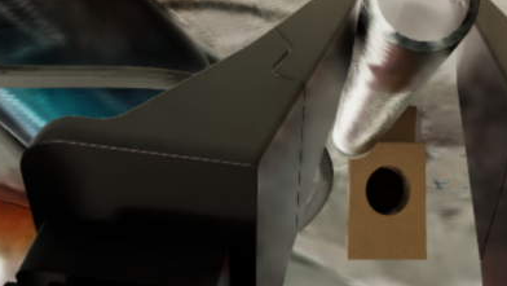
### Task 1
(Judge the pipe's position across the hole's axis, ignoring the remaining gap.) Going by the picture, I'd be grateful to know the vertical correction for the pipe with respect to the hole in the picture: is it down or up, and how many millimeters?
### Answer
Down, 25.1 mm
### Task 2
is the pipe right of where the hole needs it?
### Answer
no
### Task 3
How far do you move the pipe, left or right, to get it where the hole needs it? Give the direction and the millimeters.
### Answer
18.2 mm right
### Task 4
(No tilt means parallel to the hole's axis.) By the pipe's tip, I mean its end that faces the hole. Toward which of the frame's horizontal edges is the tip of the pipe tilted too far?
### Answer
Toward the bottom edge
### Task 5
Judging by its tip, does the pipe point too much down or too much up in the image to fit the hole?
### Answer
down
